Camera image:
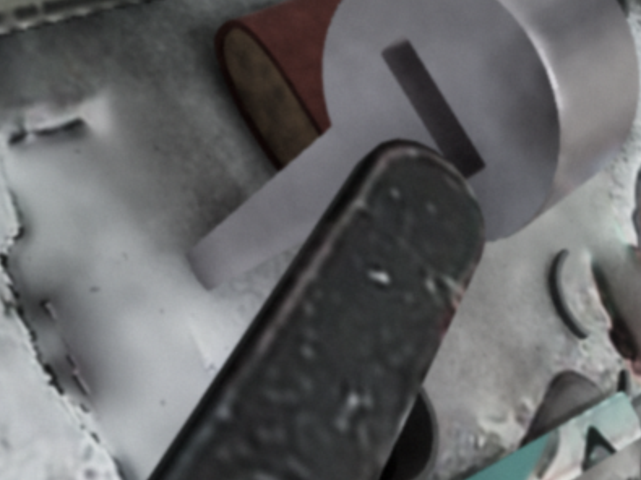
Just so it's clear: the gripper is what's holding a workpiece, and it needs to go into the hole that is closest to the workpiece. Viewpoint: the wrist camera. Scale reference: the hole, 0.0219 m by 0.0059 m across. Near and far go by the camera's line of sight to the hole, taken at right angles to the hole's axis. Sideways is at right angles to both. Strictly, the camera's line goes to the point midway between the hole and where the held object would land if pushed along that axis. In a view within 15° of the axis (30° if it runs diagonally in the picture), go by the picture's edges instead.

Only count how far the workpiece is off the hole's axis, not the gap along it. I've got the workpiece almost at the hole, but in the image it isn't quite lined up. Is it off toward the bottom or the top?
bottom
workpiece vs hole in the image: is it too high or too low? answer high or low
low
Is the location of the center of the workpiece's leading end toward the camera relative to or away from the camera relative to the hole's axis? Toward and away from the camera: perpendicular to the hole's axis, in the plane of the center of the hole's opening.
Toward
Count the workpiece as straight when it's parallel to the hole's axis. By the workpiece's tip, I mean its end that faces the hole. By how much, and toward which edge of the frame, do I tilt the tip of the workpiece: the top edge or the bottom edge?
17.7° toward the bottom edge
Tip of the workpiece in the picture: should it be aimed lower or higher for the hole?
lower
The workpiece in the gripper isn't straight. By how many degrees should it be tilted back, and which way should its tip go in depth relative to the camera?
8.1°, tip toward the camera
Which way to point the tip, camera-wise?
Toward the camera.
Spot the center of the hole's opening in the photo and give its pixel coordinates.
(432, 109)
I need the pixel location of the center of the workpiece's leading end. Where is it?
(443, 168)
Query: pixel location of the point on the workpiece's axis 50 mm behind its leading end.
(288, 444)
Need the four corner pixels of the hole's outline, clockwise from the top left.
(379, 52), (404, 33), (487, 168), (460, 184)
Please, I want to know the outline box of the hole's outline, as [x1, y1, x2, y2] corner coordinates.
[379, 33, 487, 184]
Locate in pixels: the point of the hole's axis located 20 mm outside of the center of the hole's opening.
(340, 160)
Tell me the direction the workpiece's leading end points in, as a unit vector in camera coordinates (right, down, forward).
[0.34, -0.59, 0.73]
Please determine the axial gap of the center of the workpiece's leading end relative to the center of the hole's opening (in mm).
8.0 mm
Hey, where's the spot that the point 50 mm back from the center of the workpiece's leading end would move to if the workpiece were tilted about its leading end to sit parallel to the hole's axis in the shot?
(159, 343)
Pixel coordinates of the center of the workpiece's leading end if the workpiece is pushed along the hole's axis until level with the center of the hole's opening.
(477, 147)
